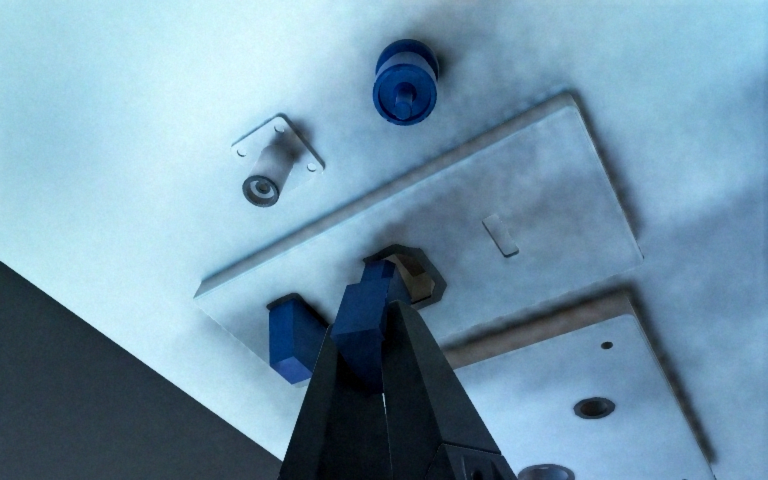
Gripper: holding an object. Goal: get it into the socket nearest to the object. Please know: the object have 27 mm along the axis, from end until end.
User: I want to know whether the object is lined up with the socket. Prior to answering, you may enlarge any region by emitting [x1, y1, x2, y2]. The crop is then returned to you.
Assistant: [300, 220, 480, 400]
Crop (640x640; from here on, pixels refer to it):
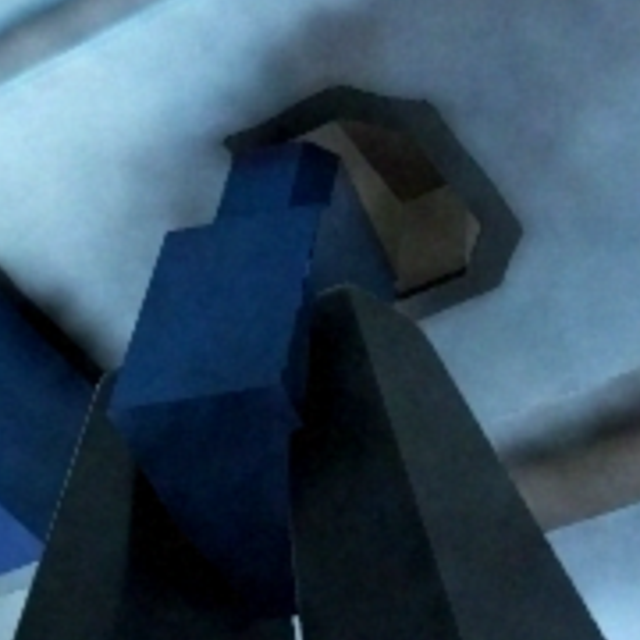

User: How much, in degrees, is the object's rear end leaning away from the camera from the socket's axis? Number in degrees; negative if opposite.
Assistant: -1

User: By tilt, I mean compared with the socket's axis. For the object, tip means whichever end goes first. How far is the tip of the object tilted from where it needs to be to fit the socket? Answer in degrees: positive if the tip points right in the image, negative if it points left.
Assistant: +5°
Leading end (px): (322, 227)
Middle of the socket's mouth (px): (390, 205)
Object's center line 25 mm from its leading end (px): (262, 490)
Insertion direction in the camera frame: [0.08, -0.62, 0.78]
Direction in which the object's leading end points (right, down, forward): [0.16, -0.60, 0.79]
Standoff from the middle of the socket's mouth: 3 mm
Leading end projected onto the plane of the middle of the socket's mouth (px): (325, 196)
